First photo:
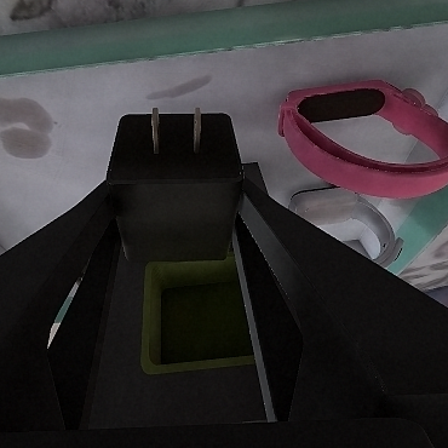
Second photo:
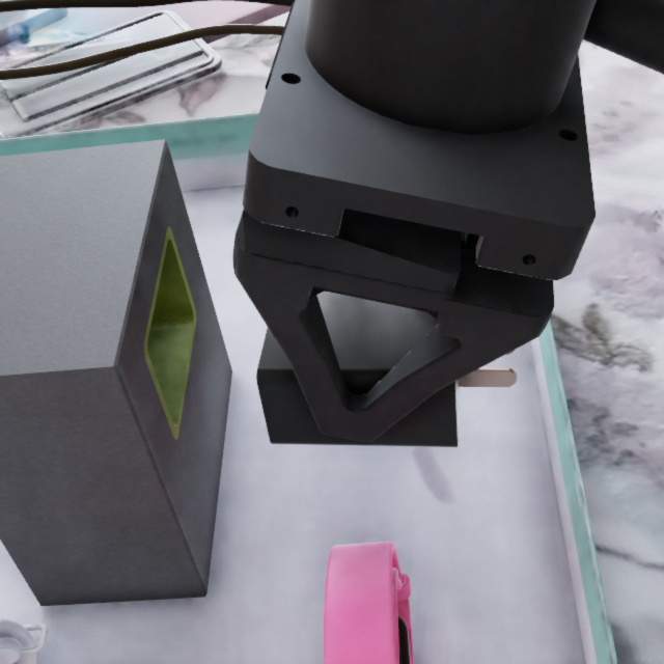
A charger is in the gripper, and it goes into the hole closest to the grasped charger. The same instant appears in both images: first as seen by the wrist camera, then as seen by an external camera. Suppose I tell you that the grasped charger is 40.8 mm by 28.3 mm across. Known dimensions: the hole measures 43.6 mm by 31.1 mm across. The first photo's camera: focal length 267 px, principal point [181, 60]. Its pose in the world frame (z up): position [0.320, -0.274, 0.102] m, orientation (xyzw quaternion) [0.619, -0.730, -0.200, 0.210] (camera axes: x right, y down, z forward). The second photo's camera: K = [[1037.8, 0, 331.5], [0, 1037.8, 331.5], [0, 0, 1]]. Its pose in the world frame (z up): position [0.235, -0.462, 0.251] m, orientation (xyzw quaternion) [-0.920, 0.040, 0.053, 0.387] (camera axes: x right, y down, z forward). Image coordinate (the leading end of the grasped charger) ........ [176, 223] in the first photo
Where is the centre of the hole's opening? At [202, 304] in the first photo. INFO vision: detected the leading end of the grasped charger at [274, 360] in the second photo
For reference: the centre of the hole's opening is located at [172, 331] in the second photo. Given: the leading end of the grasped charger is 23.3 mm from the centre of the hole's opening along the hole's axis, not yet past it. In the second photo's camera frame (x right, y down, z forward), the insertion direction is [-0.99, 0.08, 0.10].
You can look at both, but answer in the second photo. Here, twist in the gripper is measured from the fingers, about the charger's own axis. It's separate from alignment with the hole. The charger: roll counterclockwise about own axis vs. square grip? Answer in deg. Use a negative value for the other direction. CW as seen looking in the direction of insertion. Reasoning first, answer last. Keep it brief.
Across its leading end, its midline runs from [266, 323] to [281, 395]
Square in the fingers, that would run from [266, 323] to [281, 395]
So it's rolled about 0°
So: 0
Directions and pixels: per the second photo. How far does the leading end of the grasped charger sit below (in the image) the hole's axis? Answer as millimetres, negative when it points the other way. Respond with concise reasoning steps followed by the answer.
Leading end at [274, 360], hole at [172, 331]
Gap along the axis ≈ 23.3 mm
Pushed straight in, it lands at [193, 367]
Its miss has a component of 37.8 px down in the image
Scale that way ≈ 3.64 px/mm
Offset = 37.8 / 3.64 = 10.4 mm
So: 10.4
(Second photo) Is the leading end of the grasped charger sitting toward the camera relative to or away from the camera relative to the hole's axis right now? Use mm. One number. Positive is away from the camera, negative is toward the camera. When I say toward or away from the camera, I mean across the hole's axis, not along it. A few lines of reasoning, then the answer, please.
The second photo: leading end at [274, 360], hole at [172, 331]
The first photo: leading end at [176, 223], hole at [202, 304]
Let g be the gap along the axis, d the offset away from the second photo's camera, and s the offset downward in the second photo
s ≈ 10.4 mm
In the second photo it looks 27.5 mm out along the axis: 0.97 g + 0.25 d = 27.5
In the first photo it looks 27.1 mm out along the axis: 0.24 g + 0.75 d + 0.62 s = 27.1
Solving: g = 23.2 mm, d = 20.1 mm
So: 20.1
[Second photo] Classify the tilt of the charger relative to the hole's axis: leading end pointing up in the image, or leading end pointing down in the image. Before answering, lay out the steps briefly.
Leading end at [274, 360]
50 mm back along its center line: [452, 361]
If it were straight, that would be at [452, 346]
The difference has a component of 14.6 px down in the image
At about 3.63 px/mm, that's 14.6 / 3.63 = 4.0 mm
Its tail end leans asin(4.0 / 50) = 5° that way, so its leading end points up in the image
So: up
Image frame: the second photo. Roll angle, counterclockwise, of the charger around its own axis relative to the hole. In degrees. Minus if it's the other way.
-2
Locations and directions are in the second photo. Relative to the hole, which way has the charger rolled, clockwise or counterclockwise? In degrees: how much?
2 deg clockwise
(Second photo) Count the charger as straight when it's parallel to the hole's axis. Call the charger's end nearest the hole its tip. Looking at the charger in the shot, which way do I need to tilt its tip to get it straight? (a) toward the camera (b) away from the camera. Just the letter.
a
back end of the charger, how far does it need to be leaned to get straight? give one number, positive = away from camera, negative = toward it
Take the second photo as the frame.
+3°
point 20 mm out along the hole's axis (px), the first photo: [199, 287]
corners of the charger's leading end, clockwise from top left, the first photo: [134, 193], [219, 191], [229, 261], [124, 263]
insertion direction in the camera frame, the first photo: [0.10, 0.83, 0.55]
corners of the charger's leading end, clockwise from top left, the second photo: [278, 276], [291, 347], [270, 448], [254, 376]
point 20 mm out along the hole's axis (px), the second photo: [247, 324]
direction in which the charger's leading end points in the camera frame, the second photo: [-0.99, 0.00, 0.16]
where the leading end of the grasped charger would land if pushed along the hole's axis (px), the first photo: [182, 247]
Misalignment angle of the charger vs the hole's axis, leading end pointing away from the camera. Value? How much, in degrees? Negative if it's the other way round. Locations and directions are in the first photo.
0
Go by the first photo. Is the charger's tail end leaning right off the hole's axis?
yes
